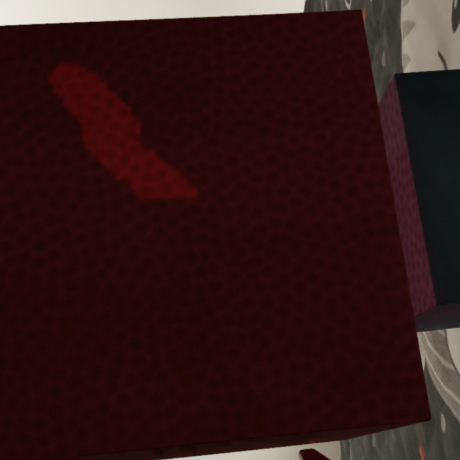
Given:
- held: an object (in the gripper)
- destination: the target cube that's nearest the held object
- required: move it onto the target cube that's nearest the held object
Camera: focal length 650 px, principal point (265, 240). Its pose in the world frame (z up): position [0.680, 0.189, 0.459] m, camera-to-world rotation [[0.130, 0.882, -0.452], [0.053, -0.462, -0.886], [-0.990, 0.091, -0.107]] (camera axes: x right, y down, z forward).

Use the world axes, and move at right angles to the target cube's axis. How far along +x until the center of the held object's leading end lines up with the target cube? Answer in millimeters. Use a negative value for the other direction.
-4.0
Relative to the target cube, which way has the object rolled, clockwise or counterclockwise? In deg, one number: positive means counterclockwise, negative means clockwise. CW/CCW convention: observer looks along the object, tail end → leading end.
4
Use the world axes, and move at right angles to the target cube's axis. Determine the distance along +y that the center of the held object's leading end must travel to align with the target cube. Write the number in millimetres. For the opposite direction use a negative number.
15.2
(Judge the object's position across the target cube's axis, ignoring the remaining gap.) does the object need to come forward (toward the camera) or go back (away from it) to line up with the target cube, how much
forward, 11.9 mm
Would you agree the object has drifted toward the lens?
No
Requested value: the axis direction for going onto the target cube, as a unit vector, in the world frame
[0.00, 0.00, -1.00]
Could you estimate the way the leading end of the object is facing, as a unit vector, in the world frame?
[0.03, 0.01, -1.00]
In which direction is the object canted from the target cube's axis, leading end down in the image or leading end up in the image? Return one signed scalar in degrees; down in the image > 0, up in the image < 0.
1
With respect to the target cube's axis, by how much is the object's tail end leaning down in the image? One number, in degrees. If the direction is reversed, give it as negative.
-1
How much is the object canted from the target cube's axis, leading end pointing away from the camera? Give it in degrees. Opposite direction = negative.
-1
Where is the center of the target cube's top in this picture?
(382, 220)
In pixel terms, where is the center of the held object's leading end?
(353, 259)
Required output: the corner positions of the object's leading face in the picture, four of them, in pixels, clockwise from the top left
(362, 8), (434, 422), (346, 439), (312, 176)
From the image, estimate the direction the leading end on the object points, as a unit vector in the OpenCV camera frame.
[0.99, -0.07, 0.08]
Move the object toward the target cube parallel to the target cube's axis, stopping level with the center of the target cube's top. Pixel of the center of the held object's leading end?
(374, 257)
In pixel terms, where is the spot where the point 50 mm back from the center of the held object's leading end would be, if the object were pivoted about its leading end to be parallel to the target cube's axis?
(185, 275)
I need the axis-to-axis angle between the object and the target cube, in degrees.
2°
